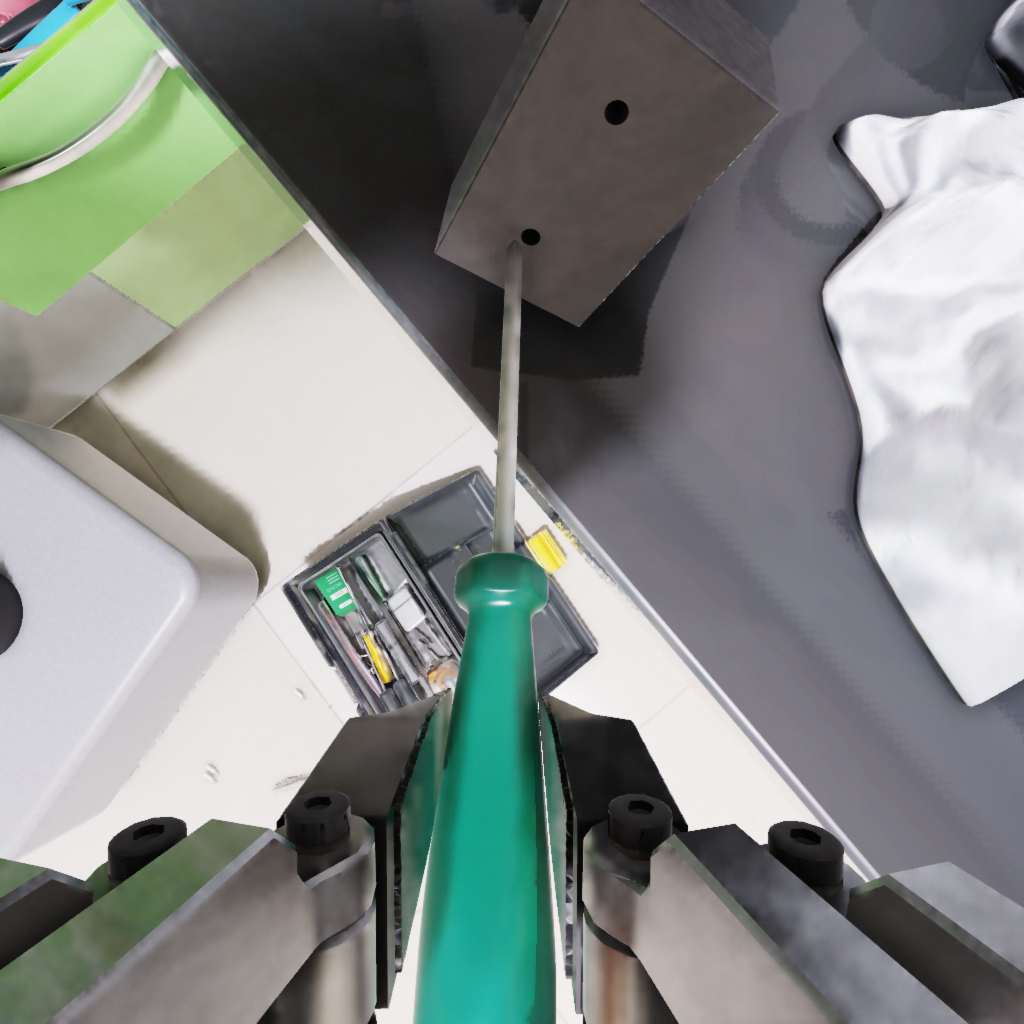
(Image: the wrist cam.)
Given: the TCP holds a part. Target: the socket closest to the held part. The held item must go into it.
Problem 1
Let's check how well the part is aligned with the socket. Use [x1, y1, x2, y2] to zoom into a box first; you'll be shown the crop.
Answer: [430, 190, 580, 340]
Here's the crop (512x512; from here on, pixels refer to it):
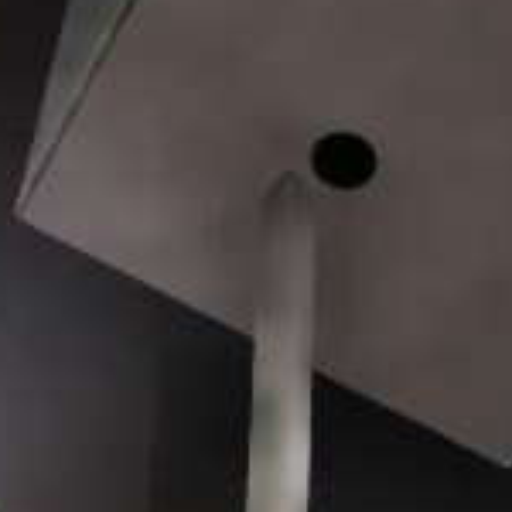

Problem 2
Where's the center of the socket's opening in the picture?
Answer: x=344, y=161

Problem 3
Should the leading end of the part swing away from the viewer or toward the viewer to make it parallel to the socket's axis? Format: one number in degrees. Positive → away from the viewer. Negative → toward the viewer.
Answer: 0

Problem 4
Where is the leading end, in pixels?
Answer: x=289, y=186

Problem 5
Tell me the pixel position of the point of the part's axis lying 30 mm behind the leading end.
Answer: x=280, y=457

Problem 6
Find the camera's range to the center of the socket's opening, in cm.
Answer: 19.2 cm

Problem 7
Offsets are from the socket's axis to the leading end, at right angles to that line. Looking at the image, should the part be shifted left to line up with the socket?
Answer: No

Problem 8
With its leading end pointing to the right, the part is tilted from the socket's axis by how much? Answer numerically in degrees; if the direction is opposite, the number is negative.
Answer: -5

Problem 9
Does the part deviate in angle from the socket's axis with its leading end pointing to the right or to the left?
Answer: Left

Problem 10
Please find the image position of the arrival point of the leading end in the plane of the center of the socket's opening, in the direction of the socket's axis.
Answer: x=297, y=139

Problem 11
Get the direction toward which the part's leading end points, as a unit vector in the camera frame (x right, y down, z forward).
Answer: [0.03, -0.90, 0.44]

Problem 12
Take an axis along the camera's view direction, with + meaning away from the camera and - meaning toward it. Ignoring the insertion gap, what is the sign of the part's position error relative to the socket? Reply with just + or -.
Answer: -

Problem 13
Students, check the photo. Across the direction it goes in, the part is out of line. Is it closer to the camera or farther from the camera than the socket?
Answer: Closer
